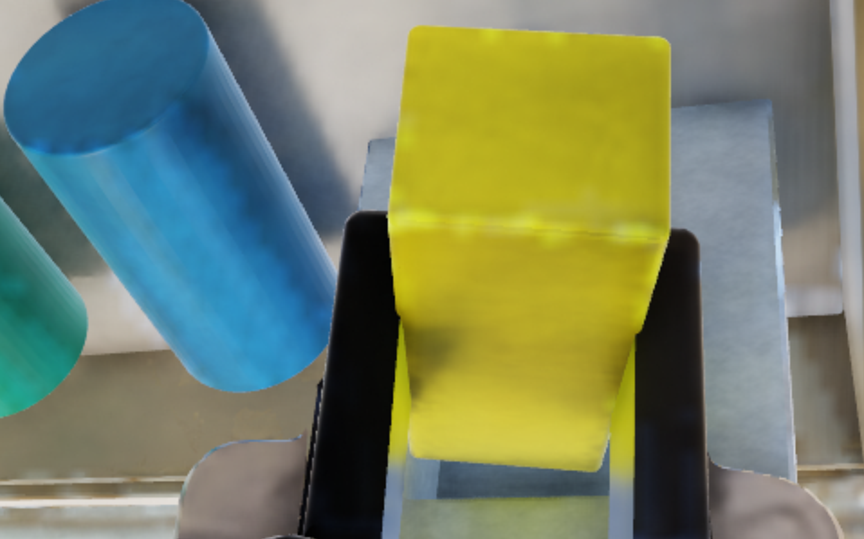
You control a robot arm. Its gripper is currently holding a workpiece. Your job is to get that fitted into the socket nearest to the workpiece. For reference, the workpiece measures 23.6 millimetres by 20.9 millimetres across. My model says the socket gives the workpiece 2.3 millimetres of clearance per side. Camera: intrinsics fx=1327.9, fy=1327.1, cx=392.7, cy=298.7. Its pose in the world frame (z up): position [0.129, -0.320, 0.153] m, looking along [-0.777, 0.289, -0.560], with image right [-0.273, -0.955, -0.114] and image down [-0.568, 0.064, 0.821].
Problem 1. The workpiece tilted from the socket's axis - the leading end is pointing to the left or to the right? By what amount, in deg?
left, 10.0°

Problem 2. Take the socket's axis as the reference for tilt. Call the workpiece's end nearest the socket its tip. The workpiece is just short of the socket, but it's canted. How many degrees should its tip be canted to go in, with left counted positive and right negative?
-10.0°

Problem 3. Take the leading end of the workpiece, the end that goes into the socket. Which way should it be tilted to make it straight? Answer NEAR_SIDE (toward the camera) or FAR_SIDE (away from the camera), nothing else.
NEAR_SIDE

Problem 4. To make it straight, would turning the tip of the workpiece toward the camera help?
Yes

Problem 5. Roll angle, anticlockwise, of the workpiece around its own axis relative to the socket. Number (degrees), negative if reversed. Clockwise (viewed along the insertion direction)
-0.3

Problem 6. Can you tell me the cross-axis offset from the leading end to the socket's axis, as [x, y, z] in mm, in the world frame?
[0.0, 0.0, 0.3]

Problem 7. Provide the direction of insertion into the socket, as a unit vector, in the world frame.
[-1.00, 0.00, 0.00]
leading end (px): x=509, y=389
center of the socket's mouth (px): x=515, y=408
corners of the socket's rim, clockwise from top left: x=420, y=332, x=627, y=319, x=624, y=495, x=400, y=500
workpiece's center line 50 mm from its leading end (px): x=528, y=185
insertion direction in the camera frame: [0.27, 0.57, 0.78]
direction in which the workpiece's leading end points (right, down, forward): [0.04, 0.44, 0.90]
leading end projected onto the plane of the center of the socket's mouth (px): x=515, y=406
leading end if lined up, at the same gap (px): x=508, y=391
